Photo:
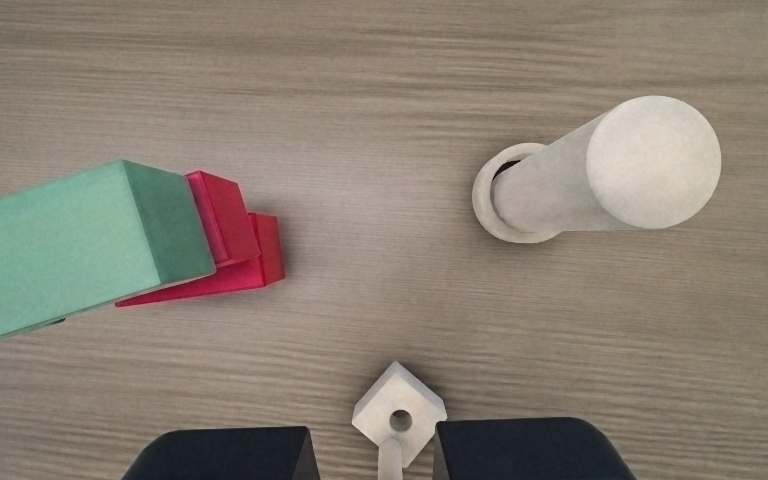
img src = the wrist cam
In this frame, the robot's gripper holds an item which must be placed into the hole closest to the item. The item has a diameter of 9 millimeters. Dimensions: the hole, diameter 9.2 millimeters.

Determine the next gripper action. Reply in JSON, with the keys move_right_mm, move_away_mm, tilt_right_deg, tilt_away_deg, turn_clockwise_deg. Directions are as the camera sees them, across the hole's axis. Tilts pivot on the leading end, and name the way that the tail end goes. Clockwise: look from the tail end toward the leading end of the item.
{"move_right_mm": 4.7, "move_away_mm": -9.4, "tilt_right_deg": -1, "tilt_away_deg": -5, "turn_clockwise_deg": 0}
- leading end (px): [389, 448]
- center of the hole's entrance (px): [400, 421]
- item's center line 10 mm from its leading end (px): [390, 464]
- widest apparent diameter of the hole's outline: 23 px
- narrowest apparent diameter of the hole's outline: 22 px
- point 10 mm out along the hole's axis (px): [401, 433]

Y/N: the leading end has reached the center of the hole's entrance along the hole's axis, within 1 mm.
no
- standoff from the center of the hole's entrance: 3.2 mm
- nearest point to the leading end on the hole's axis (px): [401, 425]
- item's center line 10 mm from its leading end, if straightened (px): [389, 462]
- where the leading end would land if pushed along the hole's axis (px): [389, 443]
